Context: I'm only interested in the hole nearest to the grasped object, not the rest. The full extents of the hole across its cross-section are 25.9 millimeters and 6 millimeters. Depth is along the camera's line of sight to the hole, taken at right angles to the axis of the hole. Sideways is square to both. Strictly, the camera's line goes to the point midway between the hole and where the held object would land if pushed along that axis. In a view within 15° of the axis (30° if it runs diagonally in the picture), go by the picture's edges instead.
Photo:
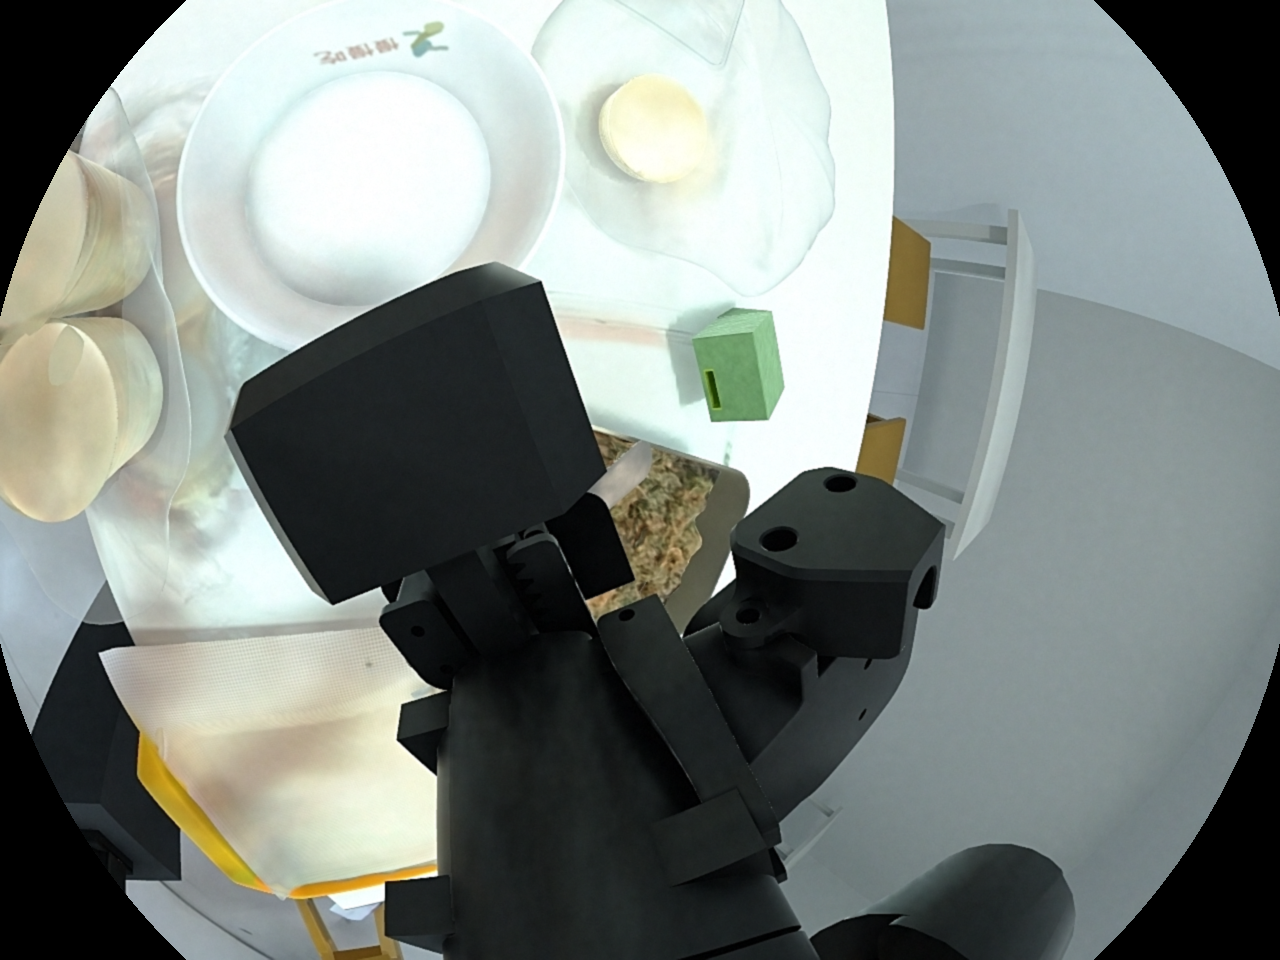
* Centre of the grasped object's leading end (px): (651, 451)
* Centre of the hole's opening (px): (712, 389)
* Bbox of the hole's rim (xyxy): [704, 370, 721, 408]
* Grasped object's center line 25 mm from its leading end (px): (622, 476)
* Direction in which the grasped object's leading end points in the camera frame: [0.55, -0.50, 0.67]
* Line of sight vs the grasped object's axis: 44°
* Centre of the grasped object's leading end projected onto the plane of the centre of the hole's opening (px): (707, 387)
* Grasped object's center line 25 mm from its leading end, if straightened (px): (628, 478)
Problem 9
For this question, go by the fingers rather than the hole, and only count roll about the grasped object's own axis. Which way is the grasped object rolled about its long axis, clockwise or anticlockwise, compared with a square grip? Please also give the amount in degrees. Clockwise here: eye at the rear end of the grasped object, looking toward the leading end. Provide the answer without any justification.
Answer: 9° clockwise
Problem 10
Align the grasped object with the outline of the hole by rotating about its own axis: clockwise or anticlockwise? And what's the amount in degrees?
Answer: 7° anticlockwise
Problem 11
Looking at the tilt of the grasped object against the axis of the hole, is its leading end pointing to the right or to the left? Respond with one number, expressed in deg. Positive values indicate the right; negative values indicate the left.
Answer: 6
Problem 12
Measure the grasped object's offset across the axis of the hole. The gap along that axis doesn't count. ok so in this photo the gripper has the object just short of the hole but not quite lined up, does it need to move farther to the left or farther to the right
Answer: farther to the right
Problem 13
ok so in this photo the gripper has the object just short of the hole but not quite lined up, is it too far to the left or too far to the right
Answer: too far to the left
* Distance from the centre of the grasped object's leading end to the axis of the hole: 3.9 mm
